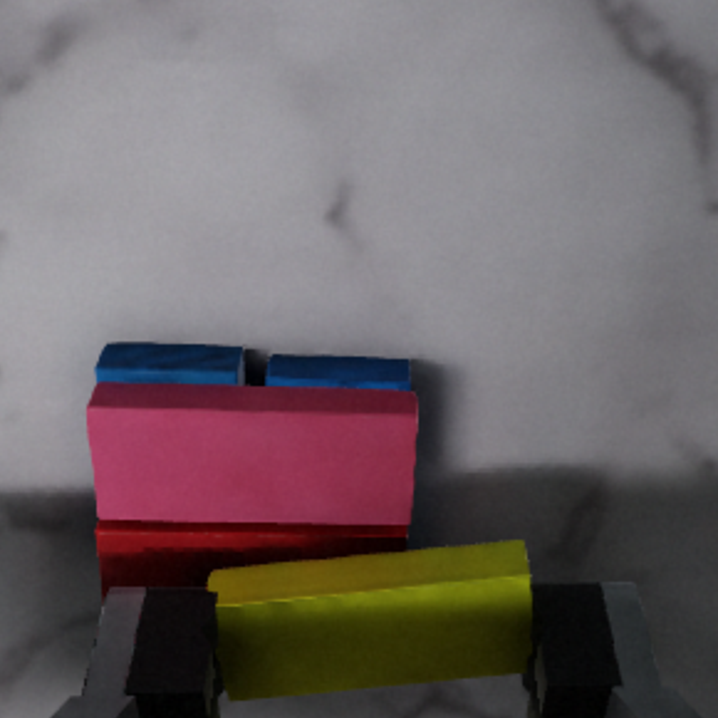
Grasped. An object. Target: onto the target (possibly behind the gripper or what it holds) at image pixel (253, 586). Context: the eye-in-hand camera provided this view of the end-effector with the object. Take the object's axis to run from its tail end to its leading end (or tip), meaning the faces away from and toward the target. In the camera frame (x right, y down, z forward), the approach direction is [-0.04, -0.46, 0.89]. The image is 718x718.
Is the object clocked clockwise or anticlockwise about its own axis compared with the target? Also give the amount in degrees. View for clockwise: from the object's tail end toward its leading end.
8° anticlockwise
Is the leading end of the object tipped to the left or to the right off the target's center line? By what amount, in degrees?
1° left
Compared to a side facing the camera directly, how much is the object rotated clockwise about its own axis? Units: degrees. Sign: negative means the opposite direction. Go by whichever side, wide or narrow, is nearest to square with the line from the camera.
-6
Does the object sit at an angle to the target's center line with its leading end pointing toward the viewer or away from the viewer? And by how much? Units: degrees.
4° toward
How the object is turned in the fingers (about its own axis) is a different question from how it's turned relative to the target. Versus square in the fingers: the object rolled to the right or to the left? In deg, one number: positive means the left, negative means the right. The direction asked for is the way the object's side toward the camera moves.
+7
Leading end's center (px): (374, 601)
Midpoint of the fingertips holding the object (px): (375, 602)
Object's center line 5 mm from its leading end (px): (374, 630)
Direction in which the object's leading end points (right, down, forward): [-0.06, -0.52, 0.85]
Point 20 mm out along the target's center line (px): (235, 703)
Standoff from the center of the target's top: 3.3 mm
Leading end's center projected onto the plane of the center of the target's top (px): (374, 584)
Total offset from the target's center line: 17.2 mm
